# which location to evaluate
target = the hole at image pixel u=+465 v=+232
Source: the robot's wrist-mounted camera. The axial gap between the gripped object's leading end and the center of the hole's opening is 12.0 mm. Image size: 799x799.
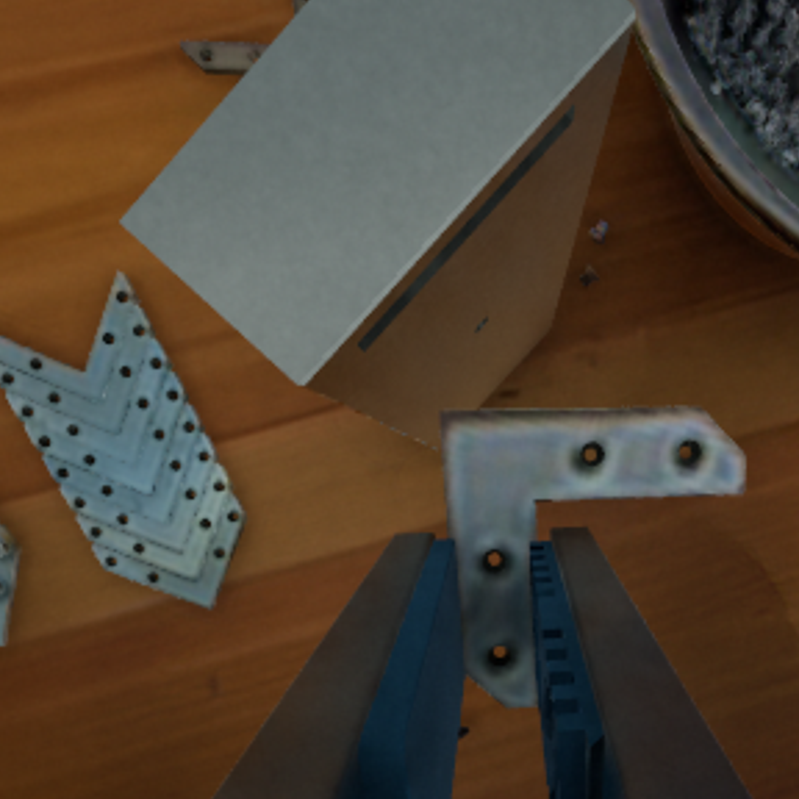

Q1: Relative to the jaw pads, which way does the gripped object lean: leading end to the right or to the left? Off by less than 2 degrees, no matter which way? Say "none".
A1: left
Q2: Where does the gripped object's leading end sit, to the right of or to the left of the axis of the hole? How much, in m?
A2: left, 0.0193 m
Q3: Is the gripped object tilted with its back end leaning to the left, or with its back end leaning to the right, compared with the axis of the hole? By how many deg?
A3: right, 0.8 degrees
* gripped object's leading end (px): (439,410)
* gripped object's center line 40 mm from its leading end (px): (635,595)
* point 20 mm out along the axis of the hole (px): (575,348)
